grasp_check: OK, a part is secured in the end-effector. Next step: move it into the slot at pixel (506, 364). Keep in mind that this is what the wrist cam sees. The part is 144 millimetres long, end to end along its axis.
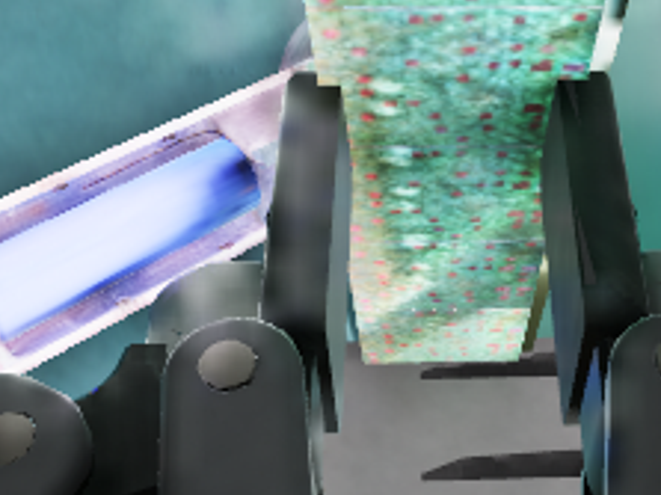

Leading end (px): [448, 352]
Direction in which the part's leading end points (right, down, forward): [-0.04, 0.43, 0.90]
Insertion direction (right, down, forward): [-0.04, 0.45, 0.89]
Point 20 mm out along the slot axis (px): [514, 328]
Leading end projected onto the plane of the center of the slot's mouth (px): [448, 353]
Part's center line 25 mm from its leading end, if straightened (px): [451, 304]
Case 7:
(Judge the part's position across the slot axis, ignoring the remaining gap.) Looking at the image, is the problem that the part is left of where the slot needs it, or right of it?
It's left of it.
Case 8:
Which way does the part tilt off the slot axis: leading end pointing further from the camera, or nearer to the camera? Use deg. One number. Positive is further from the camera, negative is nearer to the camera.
1
